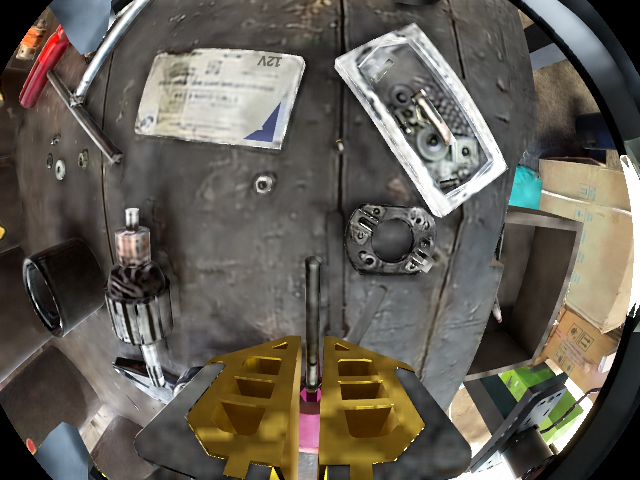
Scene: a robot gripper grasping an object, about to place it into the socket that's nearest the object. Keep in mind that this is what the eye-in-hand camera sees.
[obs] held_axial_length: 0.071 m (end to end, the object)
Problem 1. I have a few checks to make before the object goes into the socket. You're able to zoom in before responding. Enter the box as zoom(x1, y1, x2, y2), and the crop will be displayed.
zoom(250, 320, 350, 420)
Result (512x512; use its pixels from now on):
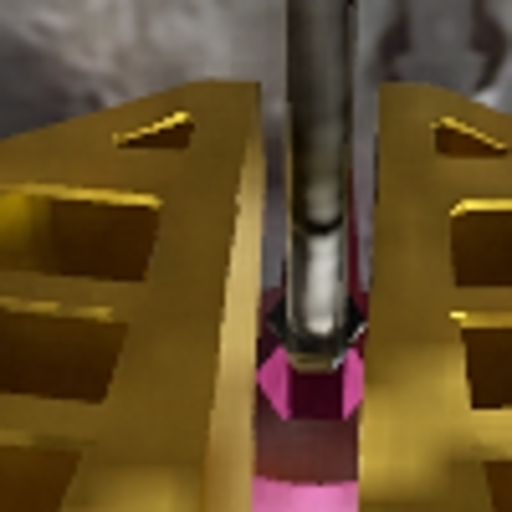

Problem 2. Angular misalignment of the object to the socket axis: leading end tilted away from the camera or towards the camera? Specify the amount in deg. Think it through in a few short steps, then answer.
If it were straight, the object would be seen about 40° from end-on
It's seen about 29° from end-on
Its rear end leans 40 - 29 = 11° towards the camera, so its leading end points away from the camera
=> 11 degrees away

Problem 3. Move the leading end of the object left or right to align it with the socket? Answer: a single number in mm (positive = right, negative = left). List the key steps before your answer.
Leading end at x=316, y=342, socket at x=315, y=378
Gap along the axis ≈ 5.1 mm
Pushed straight in, it lands at x=315, y=375
Its miss has a component of 0.7 px right
Scale that way ≈ 10.78 px/mm
Offset = 0.7 / 10.78 = 0.1 mm
=> -0.1

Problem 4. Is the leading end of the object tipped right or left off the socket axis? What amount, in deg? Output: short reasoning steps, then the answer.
Leading end at x=316, y=342
30 mm back along its center line: x=317, y=148
If it were straight, that would be at x=320, y=96
The difference has a component of 1.5 px left
At about 13.23 px/mm, that's 1.5 / 13.23 = 0.1 mm
Its rear end leans asin(0.1 / 30) = 0° that way
=> 0 degrees

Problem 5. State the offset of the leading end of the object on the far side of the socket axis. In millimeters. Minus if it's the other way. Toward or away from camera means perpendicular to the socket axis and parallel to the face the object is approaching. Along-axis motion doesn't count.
+0.3

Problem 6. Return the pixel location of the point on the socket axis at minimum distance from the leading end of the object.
x=315, y=344

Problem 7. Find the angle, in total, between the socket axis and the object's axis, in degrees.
11
